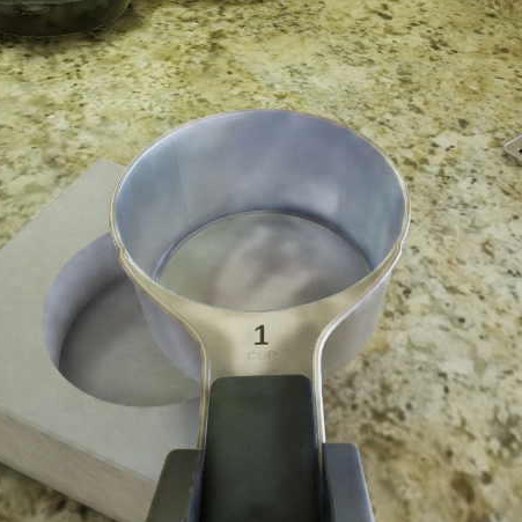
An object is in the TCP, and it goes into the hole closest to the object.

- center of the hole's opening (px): (162, 298)
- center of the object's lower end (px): (264, 290)
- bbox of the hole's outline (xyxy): [41, 218, 274, 406]
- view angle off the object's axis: 38.0 degrees
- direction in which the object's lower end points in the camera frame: [-0.02, 0.76, 0.65]
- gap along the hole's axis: 18.3 mm
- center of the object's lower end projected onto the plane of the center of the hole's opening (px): (262, 320)

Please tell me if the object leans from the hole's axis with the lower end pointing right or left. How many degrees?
right, 3.1 degrees

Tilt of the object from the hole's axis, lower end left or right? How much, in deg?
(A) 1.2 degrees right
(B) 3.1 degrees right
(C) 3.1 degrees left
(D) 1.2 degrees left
B

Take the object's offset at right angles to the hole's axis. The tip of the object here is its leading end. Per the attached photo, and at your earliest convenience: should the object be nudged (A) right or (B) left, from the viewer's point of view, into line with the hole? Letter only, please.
B

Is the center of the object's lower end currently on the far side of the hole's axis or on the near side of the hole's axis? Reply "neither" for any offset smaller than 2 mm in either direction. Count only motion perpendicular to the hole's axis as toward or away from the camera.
near side

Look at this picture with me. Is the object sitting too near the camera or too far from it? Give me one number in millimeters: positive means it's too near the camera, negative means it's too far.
+13.1 mm

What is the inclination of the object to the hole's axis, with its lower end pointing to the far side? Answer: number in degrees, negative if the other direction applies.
-0.9
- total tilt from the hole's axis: 3.3 degrees
